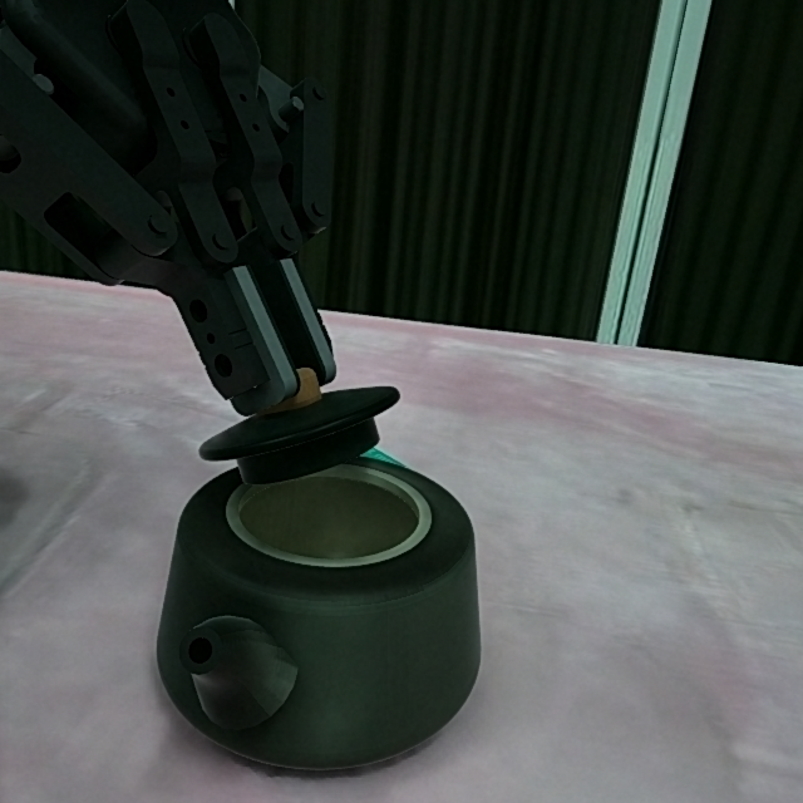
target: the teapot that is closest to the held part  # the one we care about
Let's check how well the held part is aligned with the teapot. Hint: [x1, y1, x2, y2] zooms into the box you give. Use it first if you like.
[140, 290, 500, 650]
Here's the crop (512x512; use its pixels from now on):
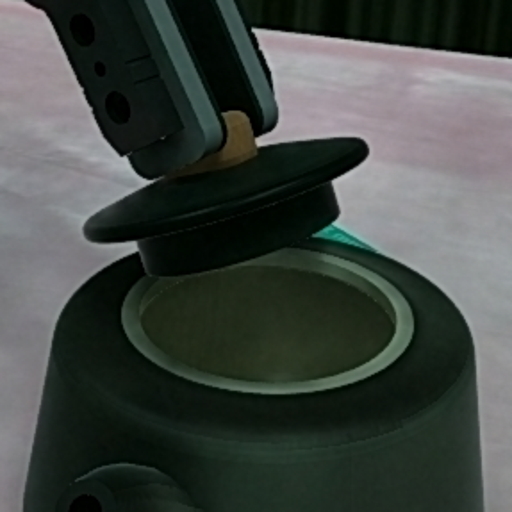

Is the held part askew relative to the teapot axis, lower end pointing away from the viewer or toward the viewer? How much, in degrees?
Toward, 15°

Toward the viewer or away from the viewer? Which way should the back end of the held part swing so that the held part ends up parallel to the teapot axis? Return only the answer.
Toward

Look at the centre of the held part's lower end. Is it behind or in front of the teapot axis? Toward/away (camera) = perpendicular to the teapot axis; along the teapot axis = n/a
Behind

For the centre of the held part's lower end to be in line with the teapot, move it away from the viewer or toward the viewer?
Toward

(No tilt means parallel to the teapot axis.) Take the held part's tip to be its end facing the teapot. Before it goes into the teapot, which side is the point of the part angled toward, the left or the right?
It's angled toward the right.

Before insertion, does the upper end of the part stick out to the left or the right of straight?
left

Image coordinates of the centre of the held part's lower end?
(244, 240)

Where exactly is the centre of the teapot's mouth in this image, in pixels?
(269, 310)

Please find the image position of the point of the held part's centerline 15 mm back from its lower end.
(223, 172)

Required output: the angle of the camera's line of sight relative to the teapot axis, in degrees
60°

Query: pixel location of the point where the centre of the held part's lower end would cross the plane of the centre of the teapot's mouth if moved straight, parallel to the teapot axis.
(241, 288)

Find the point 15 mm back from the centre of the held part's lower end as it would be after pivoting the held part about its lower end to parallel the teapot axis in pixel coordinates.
(247, 174)
